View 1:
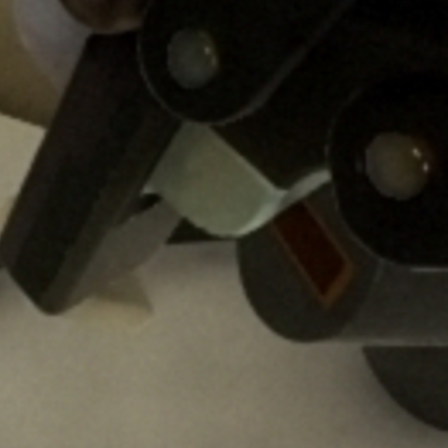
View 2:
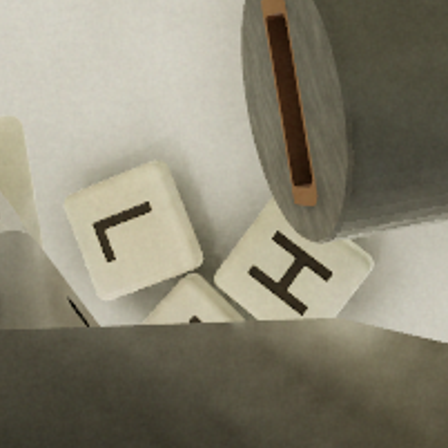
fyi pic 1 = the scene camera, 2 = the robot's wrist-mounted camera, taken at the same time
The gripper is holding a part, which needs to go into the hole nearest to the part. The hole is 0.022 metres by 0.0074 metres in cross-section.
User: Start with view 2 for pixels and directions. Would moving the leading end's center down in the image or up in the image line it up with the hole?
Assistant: up
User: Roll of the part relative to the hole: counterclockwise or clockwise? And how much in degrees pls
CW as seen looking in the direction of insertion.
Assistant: counterclockwise, 2 deg
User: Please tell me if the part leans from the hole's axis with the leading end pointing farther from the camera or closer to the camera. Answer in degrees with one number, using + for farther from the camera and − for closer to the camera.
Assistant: 14
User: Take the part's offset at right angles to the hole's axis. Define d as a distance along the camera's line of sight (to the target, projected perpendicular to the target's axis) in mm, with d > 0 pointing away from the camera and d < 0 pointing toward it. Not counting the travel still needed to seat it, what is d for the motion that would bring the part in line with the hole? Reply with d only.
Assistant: -6.8
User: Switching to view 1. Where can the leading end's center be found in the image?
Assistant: (126, 278)
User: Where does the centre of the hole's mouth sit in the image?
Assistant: (302, 234)
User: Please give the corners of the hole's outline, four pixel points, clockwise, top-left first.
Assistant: (283, 176), (347, 263), (322, 297), (263, 209)
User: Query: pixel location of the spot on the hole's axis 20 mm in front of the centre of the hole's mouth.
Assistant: (204, 224)
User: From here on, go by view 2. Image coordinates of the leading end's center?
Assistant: (29, 190)
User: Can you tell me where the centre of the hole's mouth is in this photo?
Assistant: (289, 100)
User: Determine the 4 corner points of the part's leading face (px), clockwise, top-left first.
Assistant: (10, 116), (24, 112), (50, 267), (35, 267)
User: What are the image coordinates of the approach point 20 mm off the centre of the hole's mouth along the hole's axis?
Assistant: (135, 124)
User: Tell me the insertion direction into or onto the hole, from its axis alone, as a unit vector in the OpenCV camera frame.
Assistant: [0.98, -0.15, 0.16]
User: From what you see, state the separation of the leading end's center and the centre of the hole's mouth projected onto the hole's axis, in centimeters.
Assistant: 3.33 cm
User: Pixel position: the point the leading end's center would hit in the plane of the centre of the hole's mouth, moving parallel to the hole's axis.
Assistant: (279, 149)
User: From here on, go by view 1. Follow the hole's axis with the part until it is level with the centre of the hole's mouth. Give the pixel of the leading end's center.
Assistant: (299, 288)
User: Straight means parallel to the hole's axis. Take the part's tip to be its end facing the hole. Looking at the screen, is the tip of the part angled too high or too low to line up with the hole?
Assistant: Too low
